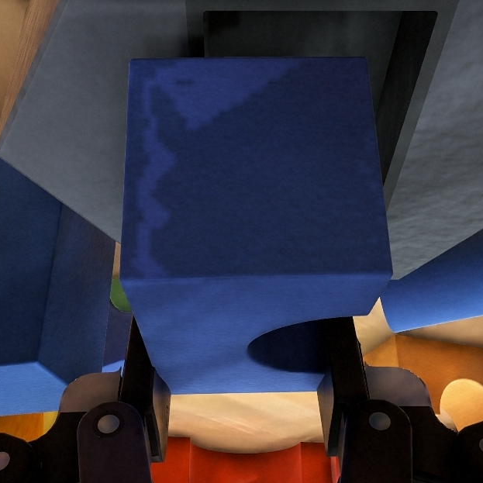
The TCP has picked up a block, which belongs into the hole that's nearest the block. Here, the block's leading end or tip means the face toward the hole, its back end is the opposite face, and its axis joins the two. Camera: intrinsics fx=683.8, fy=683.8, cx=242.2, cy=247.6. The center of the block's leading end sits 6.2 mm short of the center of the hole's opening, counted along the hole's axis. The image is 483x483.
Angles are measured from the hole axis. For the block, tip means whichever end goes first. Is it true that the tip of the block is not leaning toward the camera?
No
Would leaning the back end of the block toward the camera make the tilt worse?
No
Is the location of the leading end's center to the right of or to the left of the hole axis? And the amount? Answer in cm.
1.2 cm left
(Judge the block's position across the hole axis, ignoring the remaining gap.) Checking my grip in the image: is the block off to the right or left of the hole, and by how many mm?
Left, 12 mm
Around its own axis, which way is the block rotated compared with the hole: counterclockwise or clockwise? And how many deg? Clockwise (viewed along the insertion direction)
1° clockwise
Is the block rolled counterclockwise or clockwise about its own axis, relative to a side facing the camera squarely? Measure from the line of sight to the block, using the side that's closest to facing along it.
clockwise
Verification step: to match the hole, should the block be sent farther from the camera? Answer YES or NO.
YES
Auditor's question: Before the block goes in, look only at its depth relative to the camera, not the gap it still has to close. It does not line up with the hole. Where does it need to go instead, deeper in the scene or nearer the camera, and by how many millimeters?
Deeper in the scene, 3 mm
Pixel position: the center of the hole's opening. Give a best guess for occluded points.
[301, 155]
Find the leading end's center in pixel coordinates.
[242, 173]
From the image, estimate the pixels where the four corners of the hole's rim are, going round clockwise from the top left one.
[201, 9], [439, 11], [364, 247], [213, 247]
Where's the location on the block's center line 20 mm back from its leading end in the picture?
[245, 263]
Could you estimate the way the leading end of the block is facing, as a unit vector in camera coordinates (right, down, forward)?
[-0.03, -0.92, 0.40]
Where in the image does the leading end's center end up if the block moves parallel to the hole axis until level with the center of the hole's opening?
[242, 149]
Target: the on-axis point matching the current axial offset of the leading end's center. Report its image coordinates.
[302, 179]
